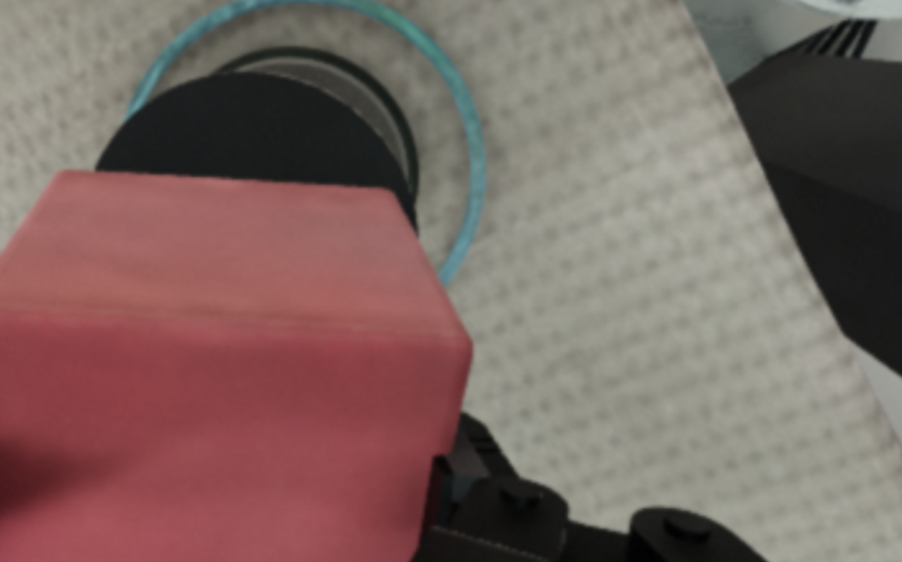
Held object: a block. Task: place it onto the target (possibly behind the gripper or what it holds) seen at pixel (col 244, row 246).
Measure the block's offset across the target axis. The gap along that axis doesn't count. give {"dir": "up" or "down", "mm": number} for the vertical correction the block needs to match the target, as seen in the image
{"dir": "up", "mm": 10.8}

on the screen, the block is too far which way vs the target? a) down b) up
a

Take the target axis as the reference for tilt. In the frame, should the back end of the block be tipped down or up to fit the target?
up

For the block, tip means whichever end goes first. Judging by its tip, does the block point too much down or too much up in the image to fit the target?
up

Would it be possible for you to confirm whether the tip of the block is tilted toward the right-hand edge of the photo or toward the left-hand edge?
It is tilted toward the left-hand edge.
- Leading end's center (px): (212, 327)
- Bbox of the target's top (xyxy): [82, 71, 419, 403]
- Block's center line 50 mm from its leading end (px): (203, 460)
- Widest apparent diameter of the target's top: 341 px
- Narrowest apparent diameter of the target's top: 324 px
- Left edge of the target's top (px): (80, 238)
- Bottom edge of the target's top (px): (243, 403)
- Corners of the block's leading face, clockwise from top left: (57, 158), (395, 188), (346, 472), (54, 448)
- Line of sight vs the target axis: 18°
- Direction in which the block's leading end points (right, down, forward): [0.01, -0.39, 0.92]
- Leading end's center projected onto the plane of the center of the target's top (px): (235, 287)
